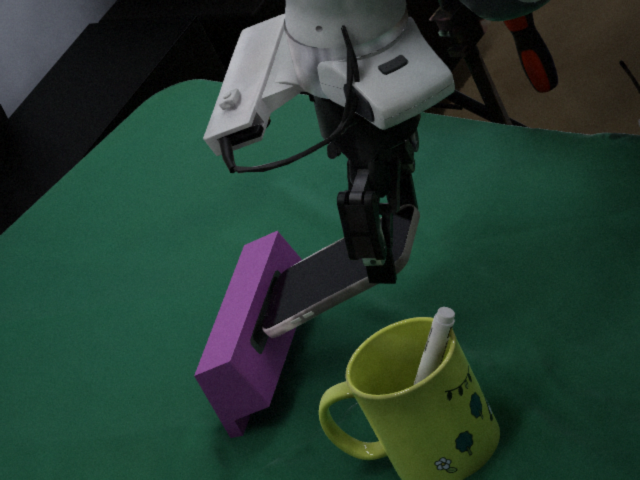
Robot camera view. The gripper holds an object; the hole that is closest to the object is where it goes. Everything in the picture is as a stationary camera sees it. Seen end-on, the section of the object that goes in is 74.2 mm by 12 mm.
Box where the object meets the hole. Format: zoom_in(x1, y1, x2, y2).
zoom_in(210, 150, 460, 400)
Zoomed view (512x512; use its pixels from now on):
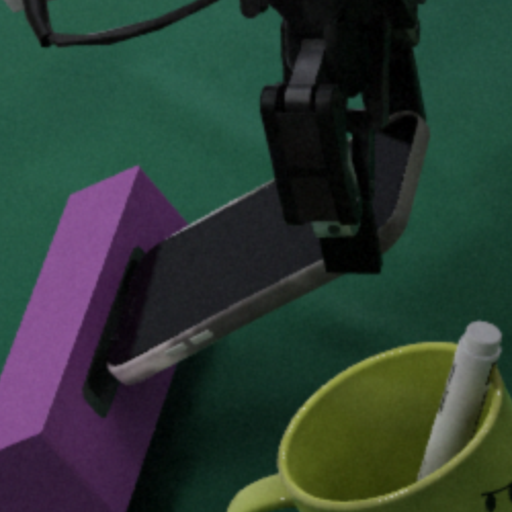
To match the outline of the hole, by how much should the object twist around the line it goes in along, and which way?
Clockwise, 2°.
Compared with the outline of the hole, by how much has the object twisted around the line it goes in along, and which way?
Anticlockwise, 2°.
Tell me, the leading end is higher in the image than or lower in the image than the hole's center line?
Higher
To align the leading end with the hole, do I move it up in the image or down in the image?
Down
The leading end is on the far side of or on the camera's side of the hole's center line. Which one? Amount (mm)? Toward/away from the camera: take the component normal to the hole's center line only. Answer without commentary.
Far side, 2.4 mm
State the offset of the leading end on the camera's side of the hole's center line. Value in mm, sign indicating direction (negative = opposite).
-2.4
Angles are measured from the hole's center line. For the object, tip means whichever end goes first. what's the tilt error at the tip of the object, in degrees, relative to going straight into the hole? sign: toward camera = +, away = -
-3°
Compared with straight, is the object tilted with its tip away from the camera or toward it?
It's tilted with its tip away from the camera.
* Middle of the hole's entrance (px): (121,331)
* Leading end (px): (128,322)
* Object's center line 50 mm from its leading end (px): (221,274)
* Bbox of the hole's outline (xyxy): [89, 260, 150, 402]
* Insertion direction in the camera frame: [-0.78, 0.34, 0.52]
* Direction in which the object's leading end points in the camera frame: [-0.73, 0.39, 0.56]
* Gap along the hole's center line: 3.0 mm
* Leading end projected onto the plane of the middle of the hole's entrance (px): (122,325)
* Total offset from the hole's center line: 3.1 mm
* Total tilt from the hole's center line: 5 degrees
